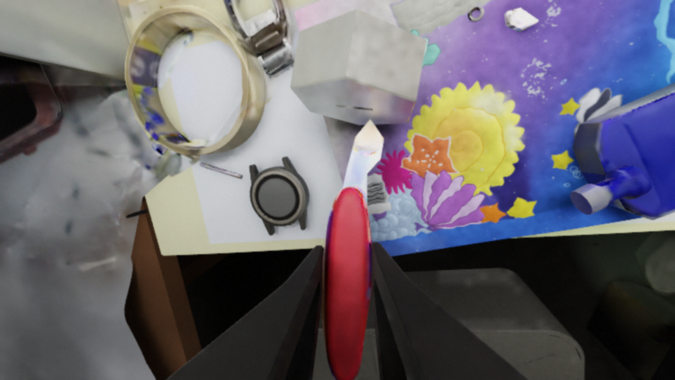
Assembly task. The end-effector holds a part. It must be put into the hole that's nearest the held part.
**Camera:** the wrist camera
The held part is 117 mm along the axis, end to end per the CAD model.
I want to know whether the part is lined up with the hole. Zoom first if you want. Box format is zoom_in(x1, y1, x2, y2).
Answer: zoom_in(250, 60, 430, 240)
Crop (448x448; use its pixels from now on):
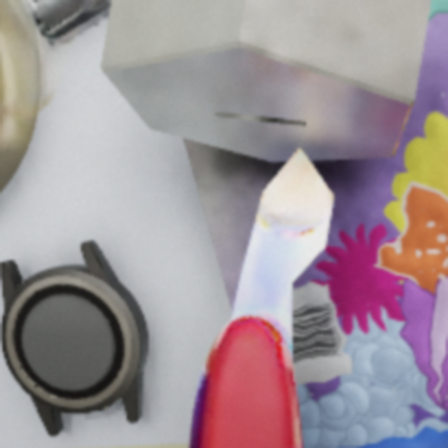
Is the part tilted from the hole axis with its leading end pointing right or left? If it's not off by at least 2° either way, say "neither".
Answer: left
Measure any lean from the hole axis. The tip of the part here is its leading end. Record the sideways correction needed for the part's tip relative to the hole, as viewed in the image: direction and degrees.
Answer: Right, 4.3°
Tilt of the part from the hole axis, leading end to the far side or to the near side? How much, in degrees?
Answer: near side, 0.5°
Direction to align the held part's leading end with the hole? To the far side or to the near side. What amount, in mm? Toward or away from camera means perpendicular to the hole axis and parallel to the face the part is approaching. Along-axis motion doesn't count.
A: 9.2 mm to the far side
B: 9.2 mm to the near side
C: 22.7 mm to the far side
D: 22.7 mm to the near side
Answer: B
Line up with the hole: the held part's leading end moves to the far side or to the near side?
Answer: near side
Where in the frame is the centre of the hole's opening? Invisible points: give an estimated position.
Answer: [259, 118]
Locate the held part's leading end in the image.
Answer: [300, 148]
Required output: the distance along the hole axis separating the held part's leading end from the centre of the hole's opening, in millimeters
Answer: 1.2 mm
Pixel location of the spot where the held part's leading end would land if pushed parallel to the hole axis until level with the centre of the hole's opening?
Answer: [301, 141]
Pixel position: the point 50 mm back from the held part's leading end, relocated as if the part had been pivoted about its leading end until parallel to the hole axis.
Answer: [255, 419]
